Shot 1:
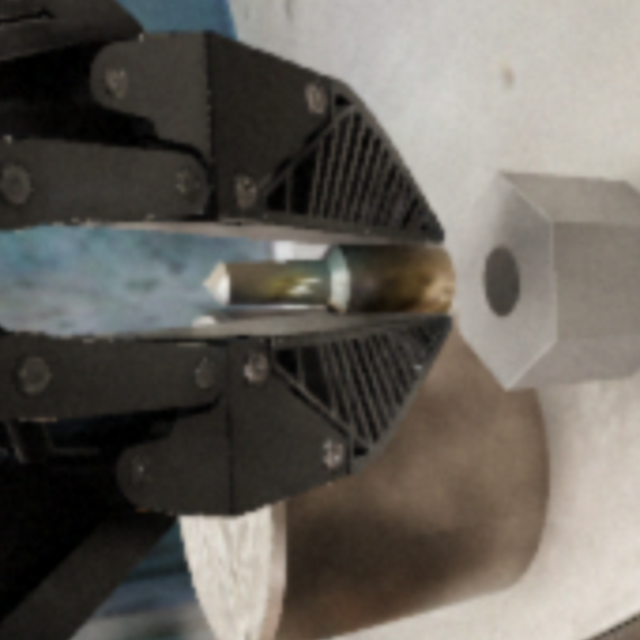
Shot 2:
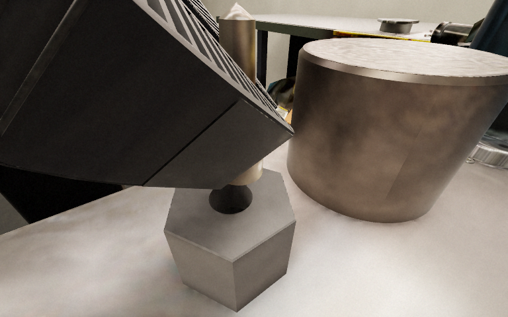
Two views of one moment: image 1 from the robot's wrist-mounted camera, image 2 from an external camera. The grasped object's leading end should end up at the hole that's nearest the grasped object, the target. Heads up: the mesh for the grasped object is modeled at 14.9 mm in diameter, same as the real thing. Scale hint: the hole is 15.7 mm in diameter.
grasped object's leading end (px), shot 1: [439, 279]
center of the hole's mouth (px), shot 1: [501, 281]
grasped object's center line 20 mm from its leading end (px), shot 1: [343, 281]
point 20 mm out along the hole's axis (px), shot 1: [413, 282]
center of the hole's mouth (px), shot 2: [230, 196]
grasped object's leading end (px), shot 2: [239, 170]
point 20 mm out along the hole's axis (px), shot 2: [227, 150]
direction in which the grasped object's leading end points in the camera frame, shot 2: [-0.02, 0.82, 0.57]
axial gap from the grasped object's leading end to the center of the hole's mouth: 12.7 mm
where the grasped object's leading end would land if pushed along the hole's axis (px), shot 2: [240, 197]
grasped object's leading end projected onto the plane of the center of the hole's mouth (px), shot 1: [493, 279]
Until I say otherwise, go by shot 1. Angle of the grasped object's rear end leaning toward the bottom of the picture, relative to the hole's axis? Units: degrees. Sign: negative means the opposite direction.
1
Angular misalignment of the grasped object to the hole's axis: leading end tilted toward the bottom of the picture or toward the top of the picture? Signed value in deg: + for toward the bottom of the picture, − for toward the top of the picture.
-1
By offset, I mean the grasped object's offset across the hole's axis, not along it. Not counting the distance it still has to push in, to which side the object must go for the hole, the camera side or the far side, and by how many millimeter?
To the camera side, 3.5 mm.
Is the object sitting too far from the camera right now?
Yes
